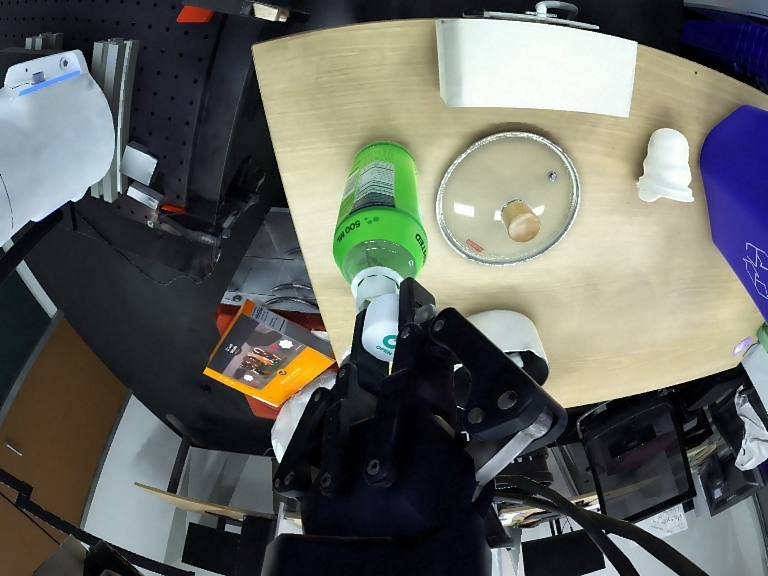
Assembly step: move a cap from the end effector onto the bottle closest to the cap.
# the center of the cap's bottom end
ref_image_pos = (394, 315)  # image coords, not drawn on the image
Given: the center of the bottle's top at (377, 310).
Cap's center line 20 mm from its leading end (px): (391, 342)
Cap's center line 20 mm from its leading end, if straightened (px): (394, 344)
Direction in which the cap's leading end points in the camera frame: [0.09, -0.61, 0.79]
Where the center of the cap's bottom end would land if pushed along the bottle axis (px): (394, 305)
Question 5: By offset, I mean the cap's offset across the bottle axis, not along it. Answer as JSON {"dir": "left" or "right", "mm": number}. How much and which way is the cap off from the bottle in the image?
{"dir": "right", "mm": 9.0}
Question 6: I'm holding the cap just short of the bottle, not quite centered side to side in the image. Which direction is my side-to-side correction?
Leftward.
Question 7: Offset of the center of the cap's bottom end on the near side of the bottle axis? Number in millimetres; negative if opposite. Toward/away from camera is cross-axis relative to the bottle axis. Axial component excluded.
4.5
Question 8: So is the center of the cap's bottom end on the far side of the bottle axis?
No
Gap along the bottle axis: 7.3 mm
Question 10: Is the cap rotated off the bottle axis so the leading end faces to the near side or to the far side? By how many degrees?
Far side, 5 deg
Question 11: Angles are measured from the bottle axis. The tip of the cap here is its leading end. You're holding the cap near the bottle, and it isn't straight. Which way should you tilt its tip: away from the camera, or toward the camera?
toward
